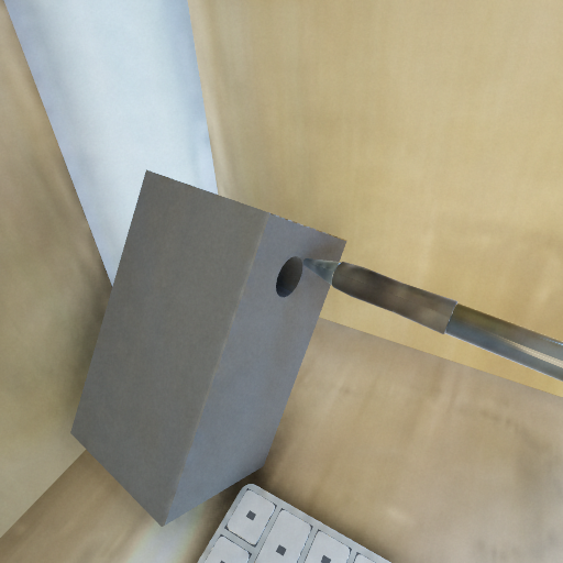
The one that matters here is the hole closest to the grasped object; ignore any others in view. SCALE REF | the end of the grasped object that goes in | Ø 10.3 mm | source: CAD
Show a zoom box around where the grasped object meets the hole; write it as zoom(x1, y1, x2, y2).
zoom(240, 150, 410, 320)
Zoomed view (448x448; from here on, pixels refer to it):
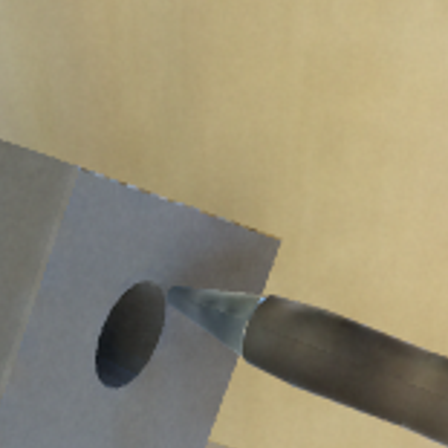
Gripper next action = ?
Swing the grasped object's tail end 5° towards the camera, pivoting on its leading end. Shift the grasped object 6.9 mm down in the image. Then slide it straight in.
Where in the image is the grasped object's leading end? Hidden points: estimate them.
[170, 294]
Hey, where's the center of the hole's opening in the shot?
[131, 335]
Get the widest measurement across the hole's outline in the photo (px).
117 px
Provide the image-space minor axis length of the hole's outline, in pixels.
57 px
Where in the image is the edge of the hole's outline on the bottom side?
[109, 388]
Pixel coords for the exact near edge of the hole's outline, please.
[103, 324]
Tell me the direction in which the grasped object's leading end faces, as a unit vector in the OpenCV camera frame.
[-0.83, -0.35, 0.43]
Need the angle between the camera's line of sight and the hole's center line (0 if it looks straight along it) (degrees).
61°
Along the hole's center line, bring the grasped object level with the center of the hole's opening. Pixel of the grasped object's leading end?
[157, 289]
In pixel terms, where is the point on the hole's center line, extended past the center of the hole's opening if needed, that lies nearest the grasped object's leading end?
[144, 340]
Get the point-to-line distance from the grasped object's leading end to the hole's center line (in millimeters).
7.1 mm
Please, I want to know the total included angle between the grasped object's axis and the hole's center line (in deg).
5°
